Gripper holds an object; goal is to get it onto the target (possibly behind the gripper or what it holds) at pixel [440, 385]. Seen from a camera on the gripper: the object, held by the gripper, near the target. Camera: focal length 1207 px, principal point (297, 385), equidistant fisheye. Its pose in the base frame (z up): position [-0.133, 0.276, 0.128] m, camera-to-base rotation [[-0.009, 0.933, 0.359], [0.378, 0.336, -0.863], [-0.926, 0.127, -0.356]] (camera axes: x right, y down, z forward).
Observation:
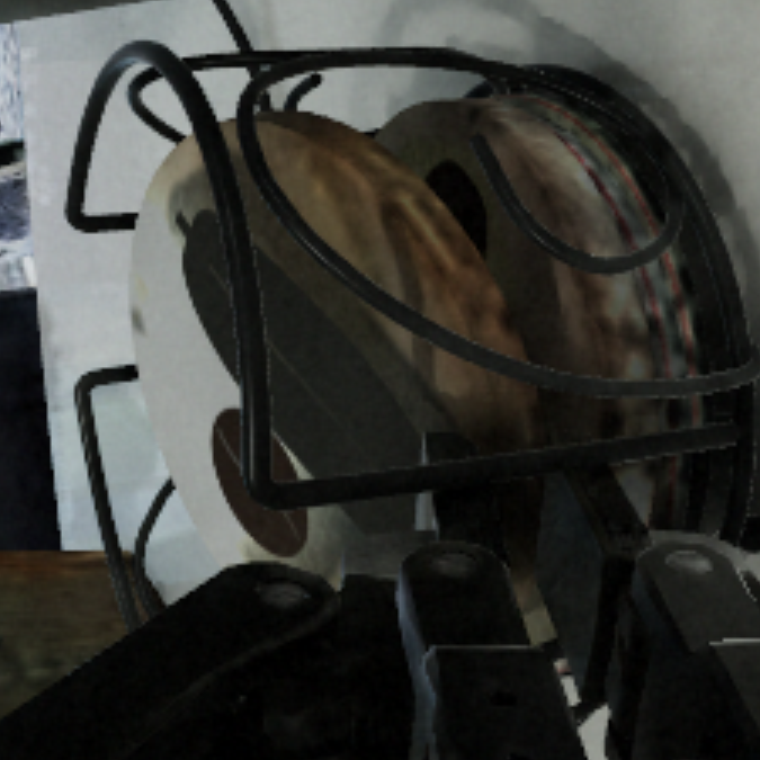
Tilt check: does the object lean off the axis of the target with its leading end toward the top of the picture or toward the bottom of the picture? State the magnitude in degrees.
12° up

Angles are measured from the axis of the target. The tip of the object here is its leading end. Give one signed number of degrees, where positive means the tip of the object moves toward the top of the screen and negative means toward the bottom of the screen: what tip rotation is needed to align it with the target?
-12

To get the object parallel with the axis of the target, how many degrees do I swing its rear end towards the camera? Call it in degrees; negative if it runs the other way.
-12

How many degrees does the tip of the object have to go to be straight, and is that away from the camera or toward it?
12°, toward the camera

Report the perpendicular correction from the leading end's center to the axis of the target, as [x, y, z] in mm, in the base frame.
[0.0, 0.9, 0.0]

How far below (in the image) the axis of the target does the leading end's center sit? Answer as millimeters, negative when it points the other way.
-0.3
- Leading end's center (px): (329, 399)
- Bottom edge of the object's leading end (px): (414, 665)
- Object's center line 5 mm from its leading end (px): (306, 409)
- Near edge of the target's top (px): (604, 362)
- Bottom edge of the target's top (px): (478, 663)
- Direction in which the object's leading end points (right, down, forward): [0.78, -0.31, 0.54]
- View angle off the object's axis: 56°
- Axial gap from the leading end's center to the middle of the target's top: 20.8 mm
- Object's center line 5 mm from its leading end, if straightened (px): (302, 403)
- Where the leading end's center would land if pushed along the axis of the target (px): (438, 384)
